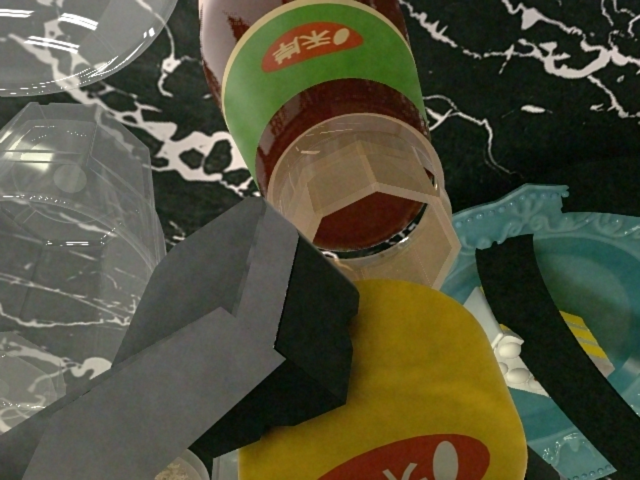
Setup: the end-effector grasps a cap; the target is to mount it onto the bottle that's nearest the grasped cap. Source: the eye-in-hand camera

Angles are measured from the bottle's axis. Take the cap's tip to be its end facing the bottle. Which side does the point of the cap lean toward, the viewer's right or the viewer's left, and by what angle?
The viewer's right, 4°

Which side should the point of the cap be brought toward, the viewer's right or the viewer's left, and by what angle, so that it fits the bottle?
The viewer's left, 4°
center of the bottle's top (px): (377, 257)
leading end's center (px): (367, 380)
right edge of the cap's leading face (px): (491, 348)
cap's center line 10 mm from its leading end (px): (378, 441)
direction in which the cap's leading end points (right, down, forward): [-0.06, -0.53, 0.85]
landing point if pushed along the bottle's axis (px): (336, 266)
